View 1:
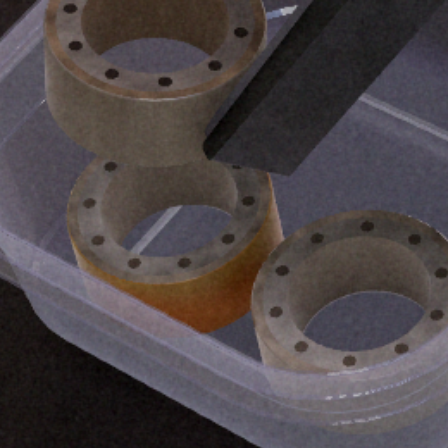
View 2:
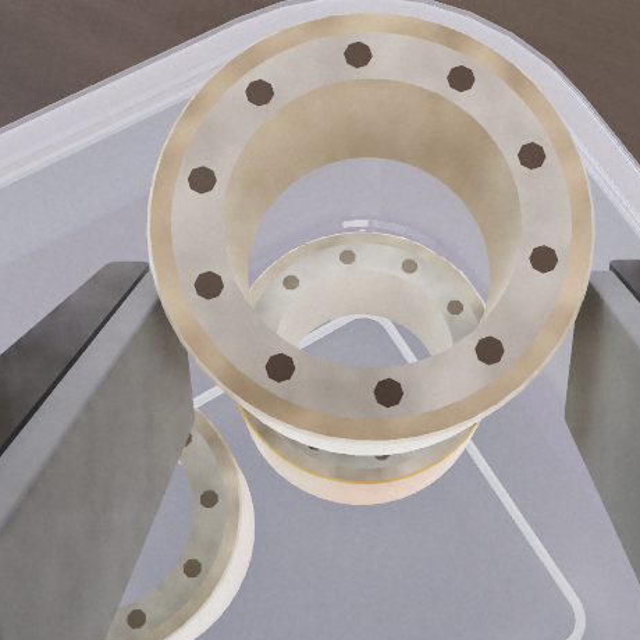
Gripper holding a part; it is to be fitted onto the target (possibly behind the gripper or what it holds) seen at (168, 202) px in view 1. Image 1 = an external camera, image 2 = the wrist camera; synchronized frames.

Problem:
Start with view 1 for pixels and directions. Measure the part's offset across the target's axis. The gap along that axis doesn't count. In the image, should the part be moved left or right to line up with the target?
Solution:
Left
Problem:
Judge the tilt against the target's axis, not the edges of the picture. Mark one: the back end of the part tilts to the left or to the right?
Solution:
right
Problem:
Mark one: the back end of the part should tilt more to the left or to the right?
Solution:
left
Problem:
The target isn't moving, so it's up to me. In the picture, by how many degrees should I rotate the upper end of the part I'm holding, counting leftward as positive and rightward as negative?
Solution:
10°
